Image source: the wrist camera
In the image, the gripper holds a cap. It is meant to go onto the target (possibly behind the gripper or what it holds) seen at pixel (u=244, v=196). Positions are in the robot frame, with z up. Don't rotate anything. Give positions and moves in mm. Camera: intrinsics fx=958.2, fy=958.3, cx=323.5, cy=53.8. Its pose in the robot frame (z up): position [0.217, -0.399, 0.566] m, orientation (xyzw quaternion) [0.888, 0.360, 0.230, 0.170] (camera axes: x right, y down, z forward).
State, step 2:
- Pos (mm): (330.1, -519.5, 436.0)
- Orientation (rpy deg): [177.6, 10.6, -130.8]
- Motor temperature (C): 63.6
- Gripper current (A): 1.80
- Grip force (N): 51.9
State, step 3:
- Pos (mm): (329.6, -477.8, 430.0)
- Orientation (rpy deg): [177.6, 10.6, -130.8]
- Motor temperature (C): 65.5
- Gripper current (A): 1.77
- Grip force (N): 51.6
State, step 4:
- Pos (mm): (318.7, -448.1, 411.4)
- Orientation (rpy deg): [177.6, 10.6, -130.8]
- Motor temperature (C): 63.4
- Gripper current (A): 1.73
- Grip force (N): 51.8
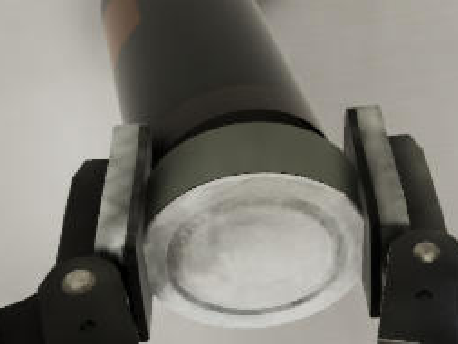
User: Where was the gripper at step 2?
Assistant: (330.1, -519.5, 436.0)

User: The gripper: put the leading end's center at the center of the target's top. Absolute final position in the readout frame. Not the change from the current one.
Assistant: (323.7, -451.9, 401.1)
